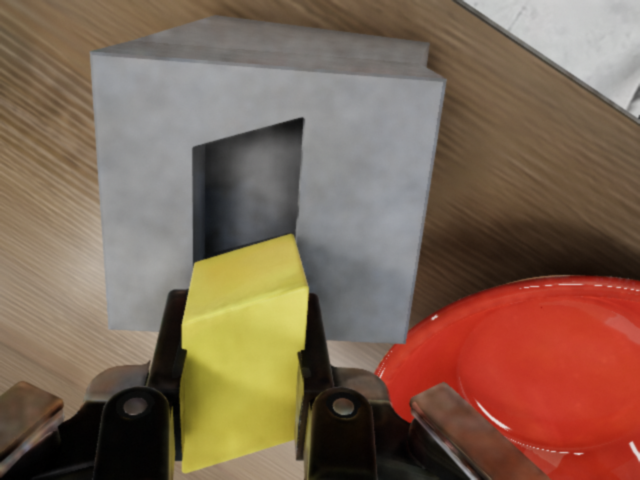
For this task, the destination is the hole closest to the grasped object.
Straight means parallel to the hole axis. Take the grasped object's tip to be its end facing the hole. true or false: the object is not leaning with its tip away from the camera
false

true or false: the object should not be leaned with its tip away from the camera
true

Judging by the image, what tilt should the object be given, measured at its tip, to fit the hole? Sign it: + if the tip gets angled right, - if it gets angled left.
4°

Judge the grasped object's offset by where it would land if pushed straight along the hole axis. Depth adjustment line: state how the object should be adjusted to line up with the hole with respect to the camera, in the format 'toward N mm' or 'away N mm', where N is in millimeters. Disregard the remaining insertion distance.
toward 30.4 mm

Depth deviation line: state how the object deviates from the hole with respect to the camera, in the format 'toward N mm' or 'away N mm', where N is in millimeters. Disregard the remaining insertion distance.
away 30.4 mm
